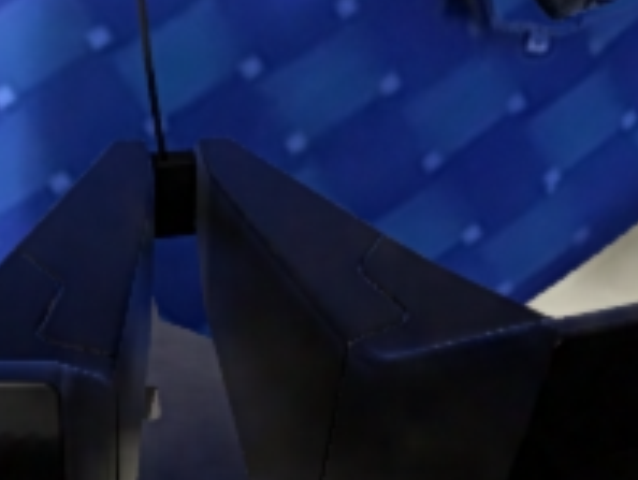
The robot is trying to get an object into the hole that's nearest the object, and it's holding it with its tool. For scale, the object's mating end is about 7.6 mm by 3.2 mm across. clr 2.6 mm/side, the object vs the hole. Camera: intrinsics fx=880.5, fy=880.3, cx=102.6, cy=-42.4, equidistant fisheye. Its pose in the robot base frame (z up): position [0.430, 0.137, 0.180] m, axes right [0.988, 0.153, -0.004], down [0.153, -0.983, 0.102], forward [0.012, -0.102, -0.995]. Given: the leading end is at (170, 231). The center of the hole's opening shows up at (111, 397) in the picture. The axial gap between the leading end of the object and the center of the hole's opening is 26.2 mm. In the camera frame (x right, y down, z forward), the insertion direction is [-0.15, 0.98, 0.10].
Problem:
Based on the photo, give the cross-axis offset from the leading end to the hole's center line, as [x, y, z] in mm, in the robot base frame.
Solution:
[-3.3, 0.0, 0.0]
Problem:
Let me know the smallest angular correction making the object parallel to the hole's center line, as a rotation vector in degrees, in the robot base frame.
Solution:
[-13, 0, -10]
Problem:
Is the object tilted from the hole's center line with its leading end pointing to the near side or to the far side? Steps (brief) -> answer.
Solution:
If it were straight, the object would be seen about 67° from end-on
It's seen about 54° from end-on
Its back end leans 67 - 54 = 13° to the near side, so its leading end points to the far side
So: far side
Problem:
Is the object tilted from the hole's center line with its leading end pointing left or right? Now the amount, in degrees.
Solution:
right, 8°
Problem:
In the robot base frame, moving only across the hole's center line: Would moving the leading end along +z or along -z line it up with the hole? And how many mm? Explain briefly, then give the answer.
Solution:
Move right ≈ -3.2 mm, along [0.99, 0.00, 0.13]
Move to the far side ≈ -0.4 mm, along [0.13, 0.00, -0.99]
z: -3.2 × 0.13 + -0.4 × -0.99 = 0.0 mm
So: 0.0 mm
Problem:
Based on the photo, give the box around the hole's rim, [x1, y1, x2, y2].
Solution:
[64, 377, 159, 419]
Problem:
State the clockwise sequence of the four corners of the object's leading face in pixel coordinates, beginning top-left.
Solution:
(140, 226), (195, 222), (200, 236), (144, 241)
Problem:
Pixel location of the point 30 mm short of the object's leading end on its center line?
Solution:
(174, 10)
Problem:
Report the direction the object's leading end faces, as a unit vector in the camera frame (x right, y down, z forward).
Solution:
[0.02, 0.95, 0.32]
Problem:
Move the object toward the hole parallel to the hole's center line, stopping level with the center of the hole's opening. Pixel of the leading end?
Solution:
(135, 400)
